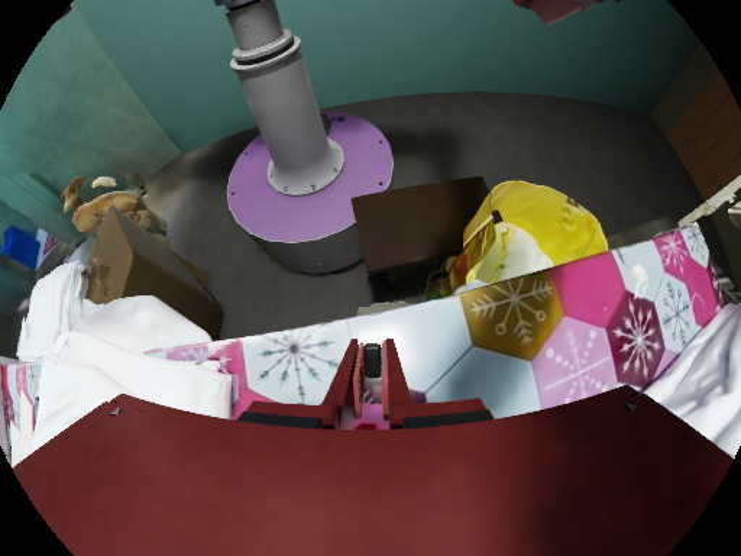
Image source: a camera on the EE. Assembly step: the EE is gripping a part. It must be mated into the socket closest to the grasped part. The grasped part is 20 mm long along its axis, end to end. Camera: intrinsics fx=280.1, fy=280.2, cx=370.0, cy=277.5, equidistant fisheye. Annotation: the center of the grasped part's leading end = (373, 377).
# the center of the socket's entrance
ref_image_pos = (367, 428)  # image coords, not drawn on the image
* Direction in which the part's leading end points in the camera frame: [0.04, 0.99, 0.11]
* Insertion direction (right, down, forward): [0.04, 0.99, 0.10]
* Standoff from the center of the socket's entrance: 37.5 mm
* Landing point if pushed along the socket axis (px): (375, 431)
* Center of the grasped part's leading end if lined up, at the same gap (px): (364, 375)
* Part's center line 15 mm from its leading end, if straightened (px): (372, 352)
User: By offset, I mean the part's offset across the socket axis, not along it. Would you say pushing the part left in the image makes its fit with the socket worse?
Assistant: No
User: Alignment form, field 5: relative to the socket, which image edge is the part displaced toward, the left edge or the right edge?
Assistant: Right edge
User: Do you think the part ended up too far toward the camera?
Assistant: Yes
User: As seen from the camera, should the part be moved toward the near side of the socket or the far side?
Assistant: far
